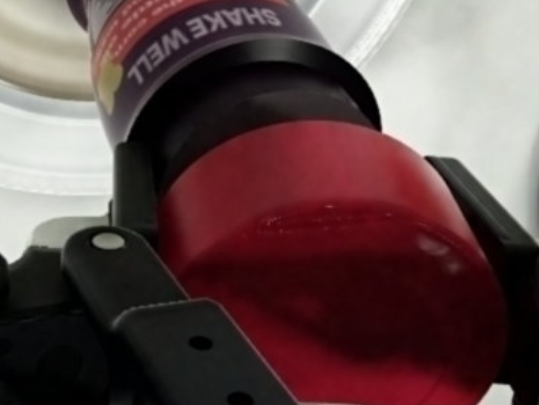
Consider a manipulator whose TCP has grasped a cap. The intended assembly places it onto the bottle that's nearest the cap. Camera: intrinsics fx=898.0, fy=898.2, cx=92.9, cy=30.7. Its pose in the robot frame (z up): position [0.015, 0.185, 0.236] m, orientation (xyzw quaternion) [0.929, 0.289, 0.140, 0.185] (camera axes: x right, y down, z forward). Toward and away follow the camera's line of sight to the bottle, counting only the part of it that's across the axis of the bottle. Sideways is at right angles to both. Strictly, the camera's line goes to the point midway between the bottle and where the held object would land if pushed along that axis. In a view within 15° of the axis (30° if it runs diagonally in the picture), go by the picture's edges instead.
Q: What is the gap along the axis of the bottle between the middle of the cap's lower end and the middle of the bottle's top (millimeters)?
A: 15.1

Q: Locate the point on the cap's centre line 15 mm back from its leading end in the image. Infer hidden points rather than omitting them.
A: (320, 318)

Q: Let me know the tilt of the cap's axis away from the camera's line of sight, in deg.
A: 39.7

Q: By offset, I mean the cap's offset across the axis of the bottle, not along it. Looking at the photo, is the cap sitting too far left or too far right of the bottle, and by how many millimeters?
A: Too far left, 0.7 mm

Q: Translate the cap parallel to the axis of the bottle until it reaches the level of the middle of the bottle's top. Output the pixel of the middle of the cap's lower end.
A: (270, 197)

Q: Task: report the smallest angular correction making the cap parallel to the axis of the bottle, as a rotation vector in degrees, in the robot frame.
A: [-6, 9, 0]

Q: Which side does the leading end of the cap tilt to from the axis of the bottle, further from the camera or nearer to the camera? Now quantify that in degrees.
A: 5.8 deg further

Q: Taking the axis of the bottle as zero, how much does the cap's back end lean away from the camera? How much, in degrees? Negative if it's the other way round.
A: -5.8

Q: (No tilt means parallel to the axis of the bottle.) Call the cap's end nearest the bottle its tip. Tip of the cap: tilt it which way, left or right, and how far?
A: 8.9° to the left

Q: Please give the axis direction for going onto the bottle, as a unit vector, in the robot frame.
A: [0.00, 0.00, -1.00]

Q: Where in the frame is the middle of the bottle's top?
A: (273, 195)

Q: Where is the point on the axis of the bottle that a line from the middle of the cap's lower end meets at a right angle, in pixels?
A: (305, 251)

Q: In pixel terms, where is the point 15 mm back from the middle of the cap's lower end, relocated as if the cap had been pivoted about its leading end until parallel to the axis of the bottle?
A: (338, 319)

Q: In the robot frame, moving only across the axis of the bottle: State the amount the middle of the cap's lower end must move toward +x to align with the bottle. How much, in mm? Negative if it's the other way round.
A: 0.3

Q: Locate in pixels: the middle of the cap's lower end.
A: (301, 252)

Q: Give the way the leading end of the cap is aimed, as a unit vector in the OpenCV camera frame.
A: [0.03, -0.42, 0.91]

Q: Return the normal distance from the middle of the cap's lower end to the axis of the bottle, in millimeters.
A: 0.7
